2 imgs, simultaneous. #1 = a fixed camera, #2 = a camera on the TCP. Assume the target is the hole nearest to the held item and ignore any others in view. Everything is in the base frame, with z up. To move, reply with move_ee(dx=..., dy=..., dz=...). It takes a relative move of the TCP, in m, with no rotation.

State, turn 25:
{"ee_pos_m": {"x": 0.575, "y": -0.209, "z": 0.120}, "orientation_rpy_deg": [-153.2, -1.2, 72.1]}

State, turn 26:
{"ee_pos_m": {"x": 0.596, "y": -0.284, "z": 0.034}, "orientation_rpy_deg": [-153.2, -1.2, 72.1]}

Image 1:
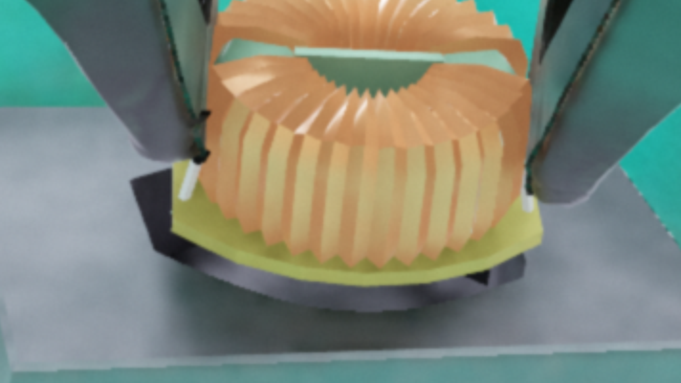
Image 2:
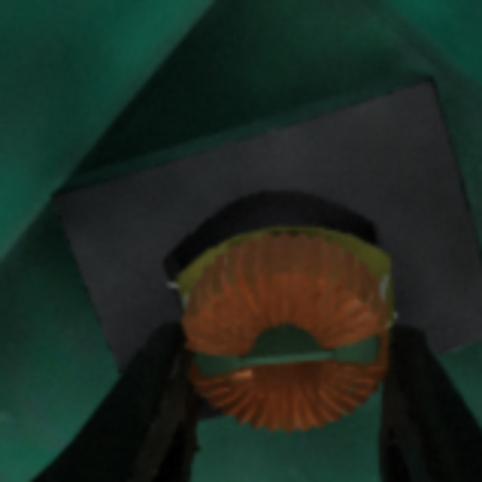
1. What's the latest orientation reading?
[-153.2, -1.2, 72.1]
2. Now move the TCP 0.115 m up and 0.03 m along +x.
move_ee(dx=0.030, dy=0.000, dz=0.115)
